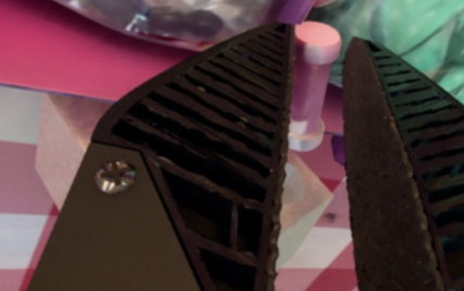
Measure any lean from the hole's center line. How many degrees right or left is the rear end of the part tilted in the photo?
12° left.

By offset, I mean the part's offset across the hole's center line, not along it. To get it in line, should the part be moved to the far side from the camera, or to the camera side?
To the camera side, 2.6 mm.
